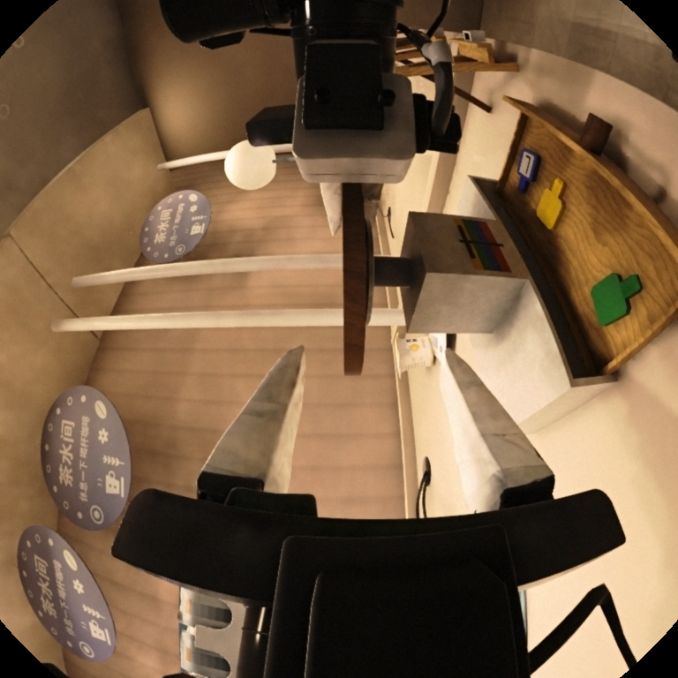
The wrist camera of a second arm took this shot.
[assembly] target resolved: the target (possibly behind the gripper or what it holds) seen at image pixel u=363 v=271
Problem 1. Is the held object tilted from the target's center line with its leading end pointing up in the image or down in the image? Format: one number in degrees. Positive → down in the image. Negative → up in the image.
0

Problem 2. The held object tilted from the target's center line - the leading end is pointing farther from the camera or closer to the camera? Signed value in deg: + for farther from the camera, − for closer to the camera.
-1
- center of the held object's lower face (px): (359, 276)
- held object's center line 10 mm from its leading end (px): (344, 276)
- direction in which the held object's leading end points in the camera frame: [1.00, -0.01, -0.02]
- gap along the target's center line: 3.6 mm
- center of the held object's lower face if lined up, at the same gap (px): (358, 271)
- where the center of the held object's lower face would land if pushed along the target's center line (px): (364, 276)
